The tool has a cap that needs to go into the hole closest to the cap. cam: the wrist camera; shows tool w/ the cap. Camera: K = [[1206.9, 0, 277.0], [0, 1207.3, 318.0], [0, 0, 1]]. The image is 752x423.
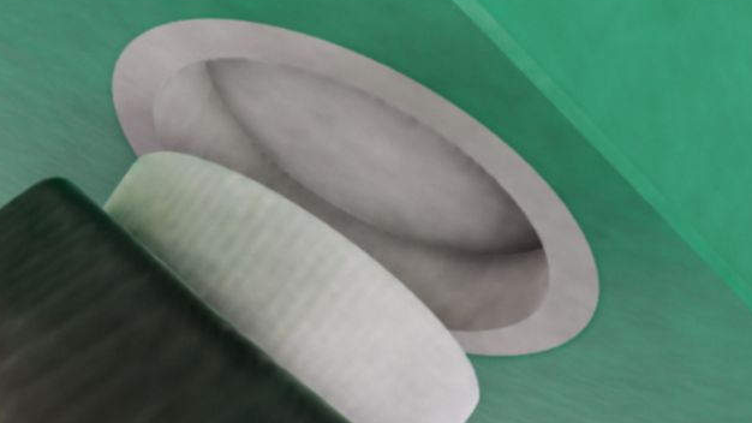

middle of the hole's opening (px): (343, 208)
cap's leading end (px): (303, 286)
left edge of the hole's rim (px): (153, 104)
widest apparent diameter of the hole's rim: 438 px
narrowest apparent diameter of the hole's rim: 196 px
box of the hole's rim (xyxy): [153, 58, 548, 330]
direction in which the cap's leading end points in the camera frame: [0.57, -0.79, 0.23]
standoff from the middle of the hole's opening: 6.4 mm
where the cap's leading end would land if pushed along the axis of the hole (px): (347, 206)

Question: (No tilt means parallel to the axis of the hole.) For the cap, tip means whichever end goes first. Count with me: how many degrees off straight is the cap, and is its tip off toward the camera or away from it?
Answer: 6 degrees, toward the camera.

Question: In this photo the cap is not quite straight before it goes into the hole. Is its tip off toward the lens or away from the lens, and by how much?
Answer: Toward the lens, 6°

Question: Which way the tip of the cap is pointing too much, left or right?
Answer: It points too much to the right.

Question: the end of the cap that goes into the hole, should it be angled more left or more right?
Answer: left

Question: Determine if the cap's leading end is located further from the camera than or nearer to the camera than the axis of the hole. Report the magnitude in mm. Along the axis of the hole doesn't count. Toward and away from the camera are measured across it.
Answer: nearer, 0.6 mm

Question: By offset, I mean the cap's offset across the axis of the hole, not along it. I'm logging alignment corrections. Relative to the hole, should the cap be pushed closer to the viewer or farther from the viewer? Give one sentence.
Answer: It should be pushed farther from the viewer.
